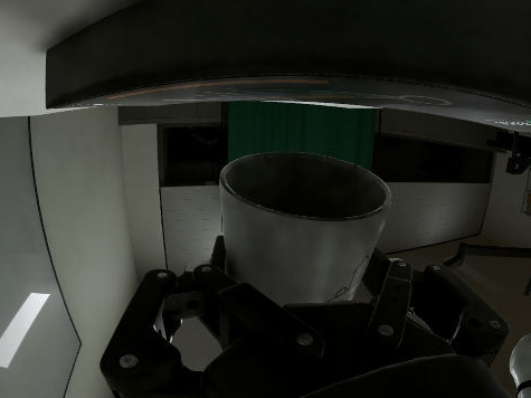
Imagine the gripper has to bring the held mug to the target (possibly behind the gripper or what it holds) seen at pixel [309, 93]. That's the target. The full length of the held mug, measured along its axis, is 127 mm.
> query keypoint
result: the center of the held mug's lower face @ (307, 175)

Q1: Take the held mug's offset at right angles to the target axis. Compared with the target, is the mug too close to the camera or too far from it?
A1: Too far

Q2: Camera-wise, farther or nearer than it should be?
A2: Farther

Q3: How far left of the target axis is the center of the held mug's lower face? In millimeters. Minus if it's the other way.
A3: 0

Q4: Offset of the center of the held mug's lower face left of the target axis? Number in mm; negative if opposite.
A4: 0

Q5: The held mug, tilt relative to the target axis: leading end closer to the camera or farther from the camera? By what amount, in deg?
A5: 9° closer

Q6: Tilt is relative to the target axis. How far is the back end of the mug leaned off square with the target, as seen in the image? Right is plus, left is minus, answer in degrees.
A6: -3°

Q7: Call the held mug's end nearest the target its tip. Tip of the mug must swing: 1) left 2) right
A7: 1
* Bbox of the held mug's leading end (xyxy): [220, 151, 391, 219]
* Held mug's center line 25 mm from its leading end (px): (301, 220)
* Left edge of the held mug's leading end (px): (223, 166)
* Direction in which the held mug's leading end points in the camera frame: [0.02, -0.89, -0.46]
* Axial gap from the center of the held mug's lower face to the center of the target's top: 38 mm
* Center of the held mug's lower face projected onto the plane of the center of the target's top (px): (310, 97)
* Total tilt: 10°
